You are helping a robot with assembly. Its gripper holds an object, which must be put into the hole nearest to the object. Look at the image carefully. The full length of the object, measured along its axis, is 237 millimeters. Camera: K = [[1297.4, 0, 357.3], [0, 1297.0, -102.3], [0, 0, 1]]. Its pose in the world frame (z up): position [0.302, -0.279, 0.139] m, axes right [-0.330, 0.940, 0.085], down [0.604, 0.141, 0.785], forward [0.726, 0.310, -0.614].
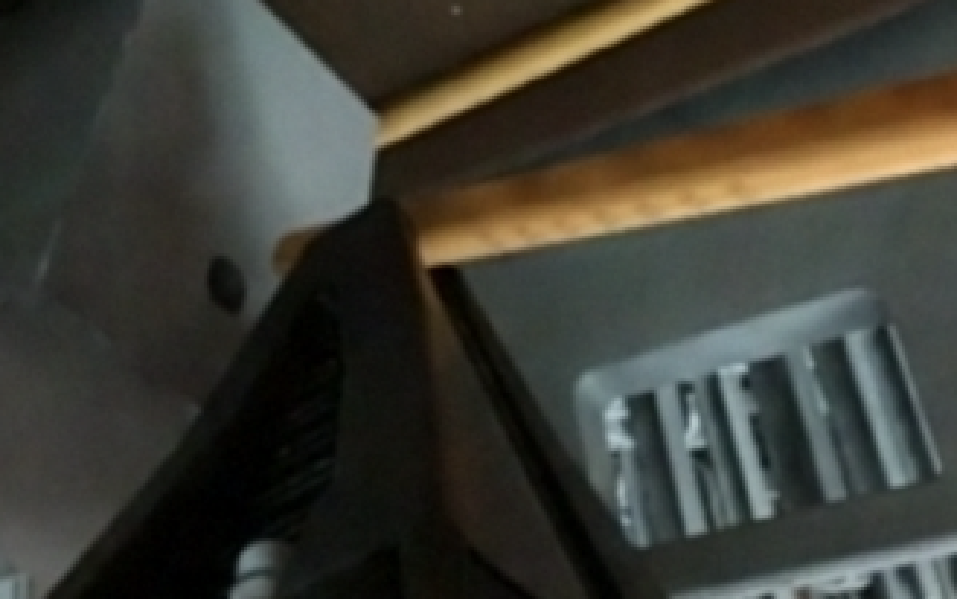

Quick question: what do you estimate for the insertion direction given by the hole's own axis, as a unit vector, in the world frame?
[0.85, -0.53, 0.00]
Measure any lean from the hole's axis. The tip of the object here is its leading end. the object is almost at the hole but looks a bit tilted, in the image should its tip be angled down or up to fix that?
its tip should be angled down.
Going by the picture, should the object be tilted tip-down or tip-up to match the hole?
tip-down
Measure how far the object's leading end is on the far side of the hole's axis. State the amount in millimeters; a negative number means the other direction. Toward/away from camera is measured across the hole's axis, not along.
-0.3
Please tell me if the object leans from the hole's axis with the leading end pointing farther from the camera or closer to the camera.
farther
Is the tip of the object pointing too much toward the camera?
No
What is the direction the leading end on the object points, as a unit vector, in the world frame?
[0.90, -0.37, -0.22]
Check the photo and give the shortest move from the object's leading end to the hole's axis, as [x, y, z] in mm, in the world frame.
[0.1, 0.2, -0.3]
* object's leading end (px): (289, 261)
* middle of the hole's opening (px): (227, 285)
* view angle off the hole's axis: 51 deg
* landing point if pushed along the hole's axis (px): (226, 286)
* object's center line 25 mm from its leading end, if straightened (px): (433, 202)
